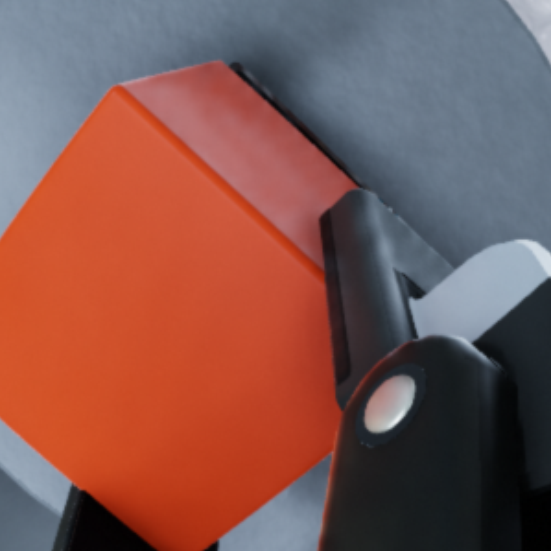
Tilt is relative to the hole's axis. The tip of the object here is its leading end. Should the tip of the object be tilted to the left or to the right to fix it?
The tip should be tilted to the left.
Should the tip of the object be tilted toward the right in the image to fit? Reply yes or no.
no
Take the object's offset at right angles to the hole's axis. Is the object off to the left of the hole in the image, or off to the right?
It's off to the left.
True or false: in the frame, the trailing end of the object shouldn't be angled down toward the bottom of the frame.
True
